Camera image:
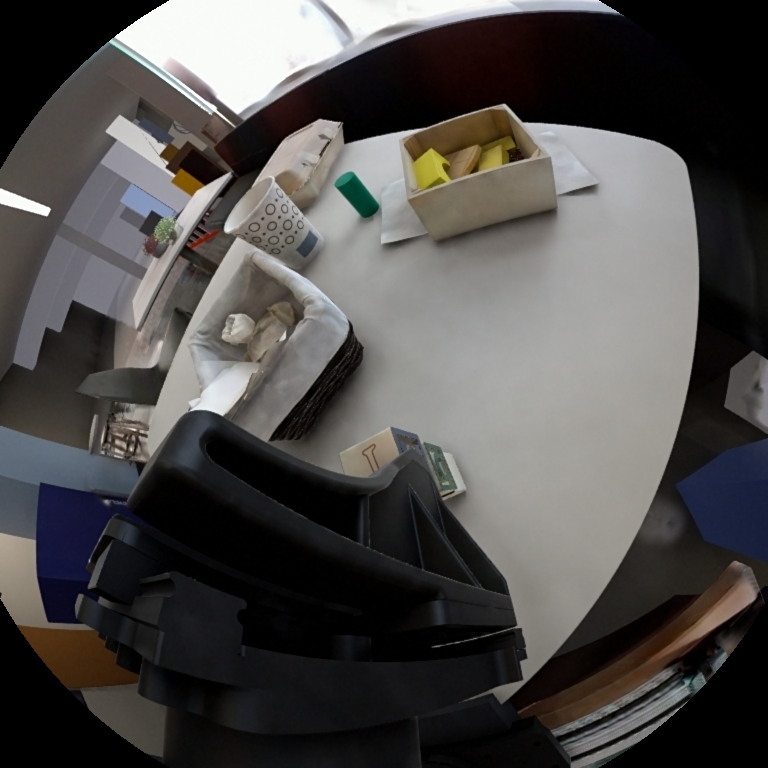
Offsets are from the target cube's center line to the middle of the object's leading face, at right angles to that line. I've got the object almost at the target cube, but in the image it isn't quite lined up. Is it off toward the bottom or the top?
top
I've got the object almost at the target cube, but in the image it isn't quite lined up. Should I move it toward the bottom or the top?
bottom
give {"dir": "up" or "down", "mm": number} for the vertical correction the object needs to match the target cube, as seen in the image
{"dir": "down", "mm": 2}
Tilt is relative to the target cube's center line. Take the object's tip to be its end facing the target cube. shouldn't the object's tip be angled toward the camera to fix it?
no
